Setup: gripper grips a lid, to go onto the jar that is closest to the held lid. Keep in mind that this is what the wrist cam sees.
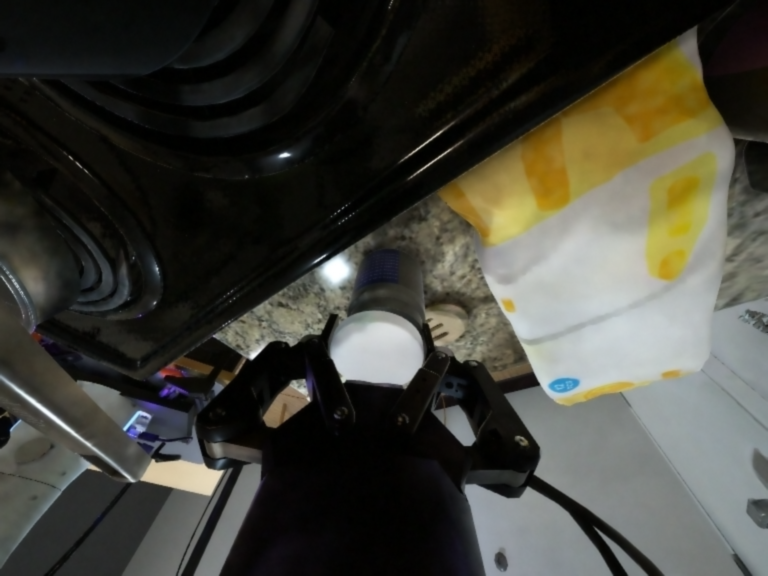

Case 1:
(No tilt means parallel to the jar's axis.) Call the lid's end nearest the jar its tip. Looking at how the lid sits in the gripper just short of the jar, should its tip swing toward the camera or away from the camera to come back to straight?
Its tip should swing 7° toward the camera.
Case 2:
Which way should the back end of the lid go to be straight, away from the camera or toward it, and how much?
Away from the camera, 7 degrees.
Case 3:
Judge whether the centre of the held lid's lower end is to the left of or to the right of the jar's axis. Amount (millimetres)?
4.2 mm left
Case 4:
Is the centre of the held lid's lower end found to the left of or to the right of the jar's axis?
Left
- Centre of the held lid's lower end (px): [377, 347]
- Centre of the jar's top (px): [384, 335]
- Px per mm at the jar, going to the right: 1.3
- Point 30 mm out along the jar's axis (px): [380, 370]
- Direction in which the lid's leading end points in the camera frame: [0.06, -0.51, 0.86]
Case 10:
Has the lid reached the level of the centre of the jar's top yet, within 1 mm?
No
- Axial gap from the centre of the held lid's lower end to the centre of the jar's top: 11.3 mm
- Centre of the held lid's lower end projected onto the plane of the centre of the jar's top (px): [379, 335]
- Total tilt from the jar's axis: 7°
